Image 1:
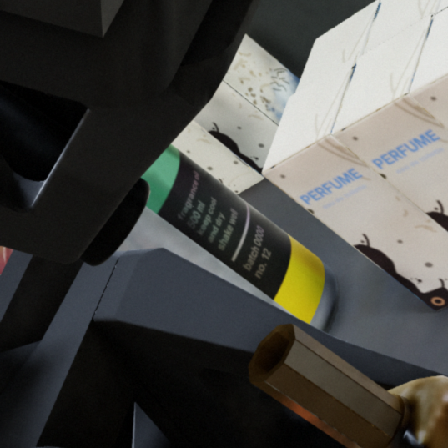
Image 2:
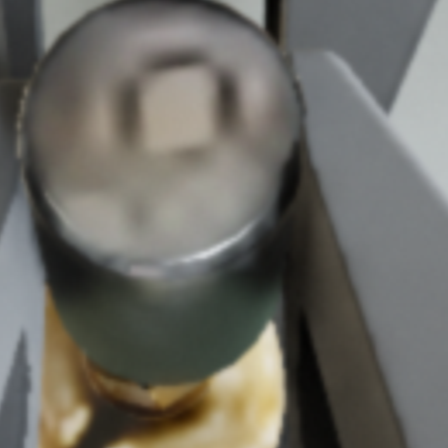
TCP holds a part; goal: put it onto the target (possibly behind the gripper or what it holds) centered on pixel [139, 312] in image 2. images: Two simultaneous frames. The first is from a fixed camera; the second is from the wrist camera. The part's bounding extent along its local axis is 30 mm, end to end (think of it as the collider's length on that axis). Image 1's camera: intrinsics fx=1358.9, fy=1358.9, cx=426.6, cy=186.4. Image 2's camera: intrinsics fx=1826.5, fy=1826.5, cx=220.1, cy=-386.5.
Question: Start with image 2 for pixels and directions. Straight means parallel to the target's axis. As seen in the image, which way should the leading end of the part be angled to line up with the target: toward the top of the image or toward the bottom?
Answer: top
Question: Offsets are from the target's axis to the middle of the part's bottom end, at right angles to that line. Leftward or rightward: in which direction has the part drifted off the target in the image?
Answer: Rightward
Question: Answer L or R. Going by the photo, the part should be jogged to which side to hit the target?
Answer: L
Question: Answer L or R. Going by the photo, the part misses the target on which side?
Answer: R
